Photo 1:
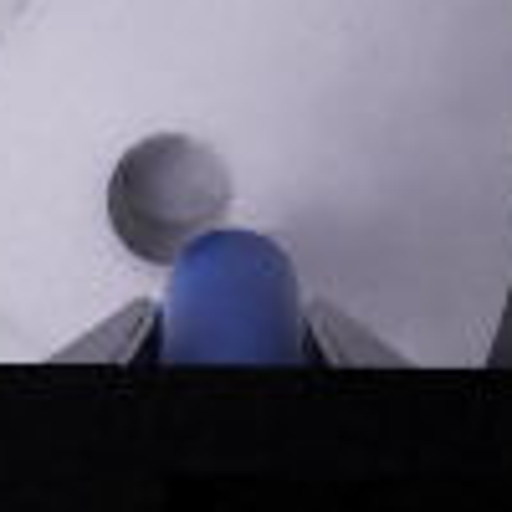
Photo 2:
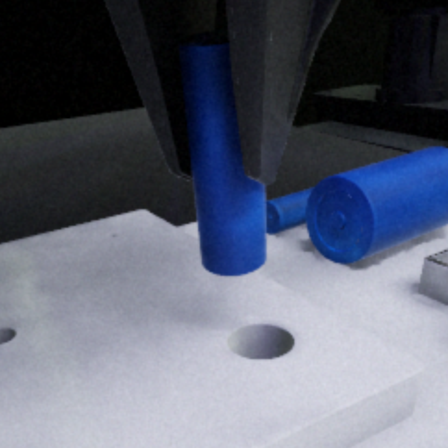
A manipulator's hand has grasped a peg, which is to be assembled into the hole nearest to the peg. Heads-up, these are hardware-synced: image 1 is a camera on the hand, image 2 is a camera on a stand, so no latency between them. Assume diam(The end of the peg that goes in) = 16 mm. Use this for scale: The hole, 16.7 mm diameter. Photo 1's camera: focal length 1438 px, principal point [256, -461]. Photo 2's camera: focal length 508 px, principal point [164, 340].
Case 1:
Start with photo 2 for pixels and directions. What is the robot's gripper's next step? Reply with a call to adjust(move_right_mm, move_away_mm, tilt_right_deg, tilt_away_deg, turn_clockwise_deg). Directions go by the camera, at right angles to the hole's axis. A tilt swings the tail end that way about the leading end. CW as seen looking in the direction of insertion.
adjust(6.6, -6.0, 2, 5, 0)
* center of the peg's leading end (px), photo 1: [231, 298]
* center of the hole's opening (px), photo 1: [172, 200]
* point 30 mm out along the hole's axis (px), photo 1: [155, 310]
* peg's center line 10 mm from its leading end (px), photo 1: [231, 331]
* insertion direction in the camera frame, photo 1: [0.00, 0.05, 1.00]
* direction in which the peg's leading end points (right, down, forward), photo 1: [-0.01, 0.15, 0.99]
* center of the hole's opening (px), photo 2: [260, 340]
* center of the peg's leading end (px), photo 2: [233, 260]
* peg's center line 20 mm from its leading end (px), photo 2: [229, 182]
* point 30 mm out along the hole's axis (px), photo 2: [262, 228]
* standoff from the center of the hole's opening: 19 mm
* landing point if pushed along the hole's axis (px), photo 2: [234, 327]
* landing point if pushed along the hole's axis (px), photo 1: [235, 227]

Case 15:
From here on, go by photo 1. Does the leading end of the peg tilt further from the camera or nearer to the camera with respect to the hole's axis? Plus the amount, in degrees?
6 degrees further

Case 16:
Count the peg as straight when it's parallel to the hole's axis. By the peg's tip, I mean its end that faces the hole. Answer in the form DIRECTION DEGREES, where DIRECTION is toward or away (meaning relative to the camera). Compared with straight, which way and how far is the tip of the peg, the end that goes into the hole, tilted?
away 6

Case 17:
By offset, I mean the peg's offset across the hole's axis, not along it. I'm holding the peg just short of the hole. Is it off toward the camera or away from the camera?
It's off away from the camera.

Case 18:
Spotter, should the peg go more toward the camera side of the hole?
Yes
